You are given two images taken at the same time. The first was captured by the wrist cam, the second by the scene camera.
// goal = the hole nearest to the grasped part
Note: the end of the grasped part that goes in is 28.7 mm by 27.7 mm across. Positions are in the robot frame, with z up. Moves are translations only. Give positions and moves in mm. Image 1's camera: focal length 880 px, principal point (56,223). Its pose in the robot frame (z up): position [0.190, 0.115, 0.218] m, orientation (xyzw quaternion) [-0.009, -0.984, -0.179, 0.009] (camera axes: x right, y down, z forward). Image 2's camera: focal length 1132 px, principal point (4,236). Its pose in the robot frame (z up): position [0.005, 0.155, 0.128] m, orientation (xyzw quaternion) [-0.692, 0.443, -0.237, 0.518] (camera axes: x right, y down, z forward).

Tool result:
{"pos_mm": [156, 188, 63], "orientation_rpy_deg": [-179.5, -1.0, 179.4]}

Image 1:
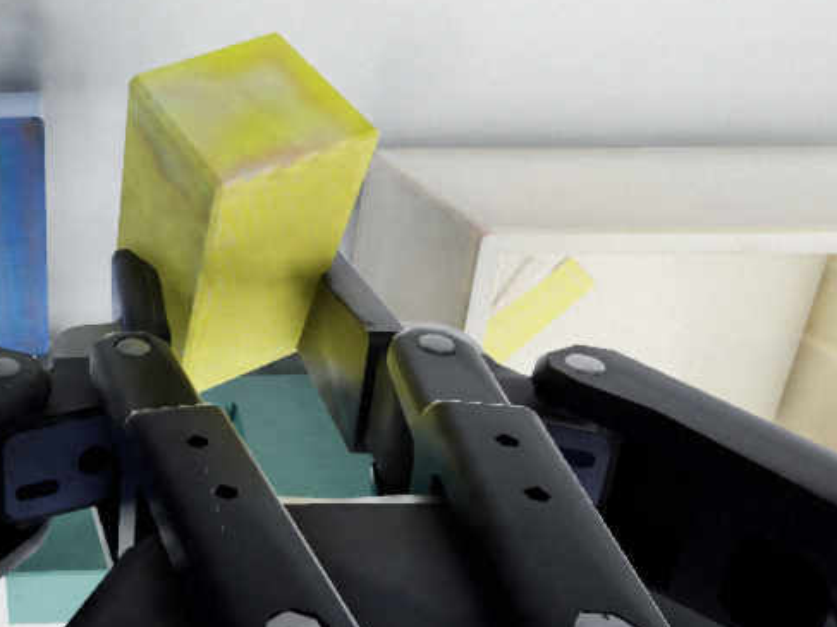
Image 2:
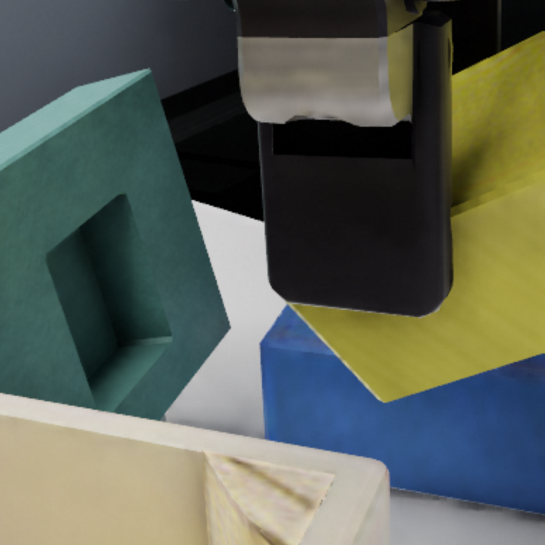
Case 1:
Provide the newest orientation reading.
[-179.5, -1.0, 179.4]
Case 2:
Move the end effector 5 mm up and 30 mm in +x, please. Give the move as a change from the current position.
[30, 0, 5]
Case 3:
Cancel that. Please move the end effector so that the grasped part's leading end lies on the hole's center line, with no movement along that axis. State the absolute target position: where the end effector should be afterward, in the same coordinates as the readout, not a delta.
[158, 188, 63]
